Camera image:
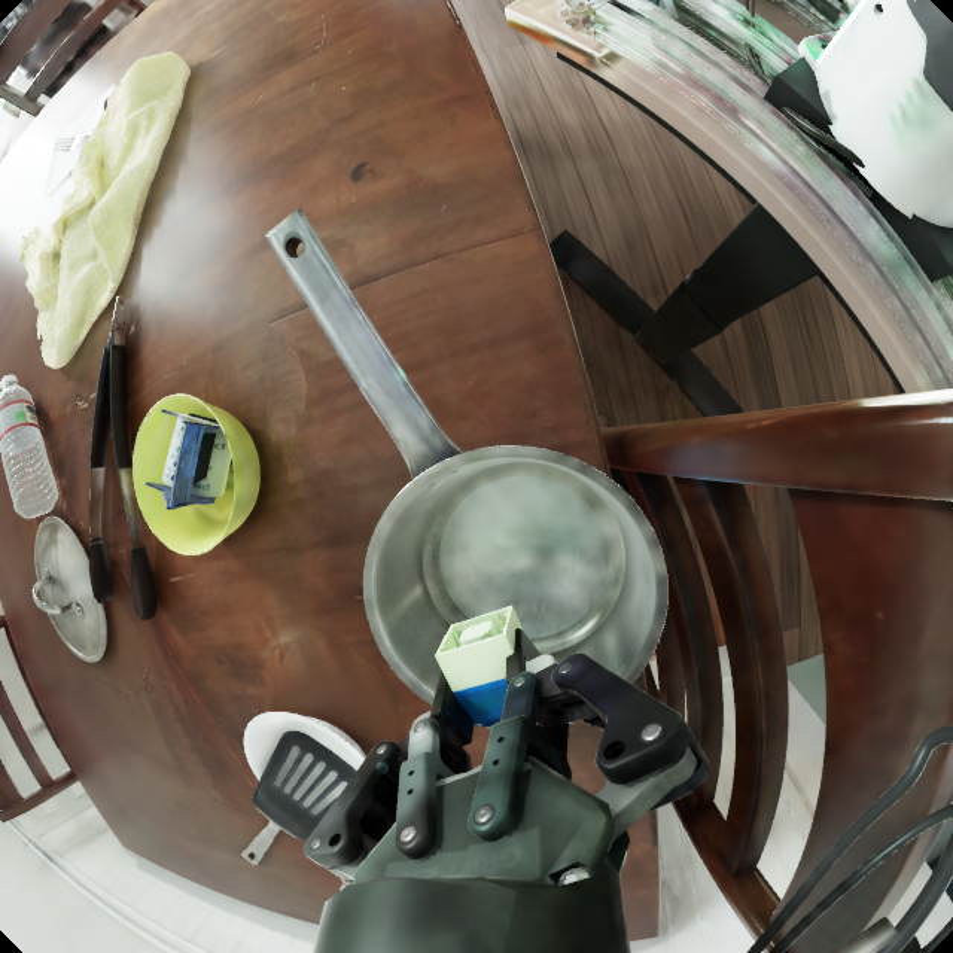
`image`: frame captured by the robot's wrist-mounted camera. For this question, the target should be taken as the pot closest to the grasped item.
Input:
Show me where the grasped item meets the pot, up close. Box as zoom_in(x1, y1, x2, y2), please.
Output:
zoom_in(260, 360, 750, 850)
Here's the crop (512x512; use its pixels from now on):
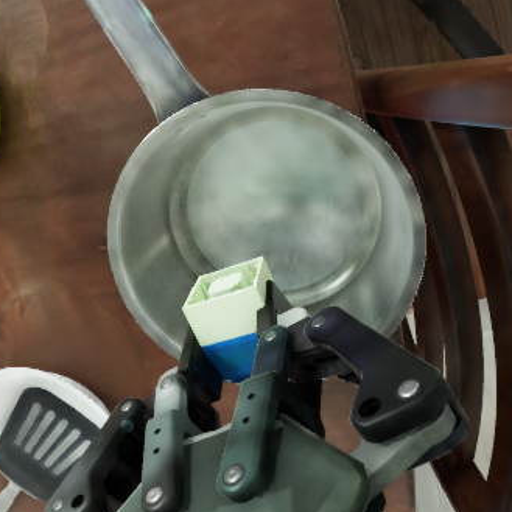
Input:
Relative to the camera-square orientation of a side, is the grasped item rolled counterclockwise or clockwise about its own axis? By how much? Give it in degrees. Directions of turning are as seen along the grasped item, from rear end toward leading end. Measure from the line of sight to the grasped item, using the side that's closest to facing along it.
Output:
Counterclockwise, 35°
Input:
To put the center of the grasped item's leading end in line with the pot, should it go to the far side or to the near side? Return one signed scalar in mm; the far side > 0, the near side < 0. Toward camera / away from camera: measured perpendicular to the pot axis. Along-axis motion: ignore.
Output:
-20.3
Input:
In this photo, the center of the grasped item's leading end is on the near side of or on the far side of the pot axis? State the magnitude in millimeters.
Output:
Far side, 20.3 mm
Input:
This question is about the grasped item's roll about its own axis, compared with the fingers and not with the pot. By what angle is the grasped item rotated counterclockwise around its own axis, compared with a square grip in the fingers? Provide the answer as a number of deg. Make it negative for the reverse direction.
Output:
-11
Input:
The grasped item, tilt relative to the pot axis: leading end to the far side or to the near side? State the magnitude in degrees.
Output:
0°
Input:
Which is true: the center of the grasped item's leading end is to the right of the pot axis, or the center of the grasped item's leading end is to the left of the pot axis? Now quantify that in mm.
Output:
Left, 0.6 mm
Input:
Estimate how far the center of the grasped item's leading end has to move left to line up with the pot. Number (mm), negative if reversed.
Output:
-0.6
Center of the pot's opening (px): (261, 256)
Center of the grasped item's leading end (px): (246, 302)
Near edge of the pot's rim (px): (303, 101)
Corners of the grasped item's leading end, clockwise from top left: (199, 276), (263, 255), (293, 325), (230, 343)
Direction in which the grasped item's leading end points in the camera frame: [0.16, -0.10, 0.98]
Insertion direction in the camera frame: [0.18, -0.10, 0.98]
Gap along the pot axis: 9.7 mm
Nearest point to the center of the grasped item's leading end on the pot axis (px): (259, 264)
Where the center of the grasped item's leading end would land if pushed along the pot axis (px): (249, 293)
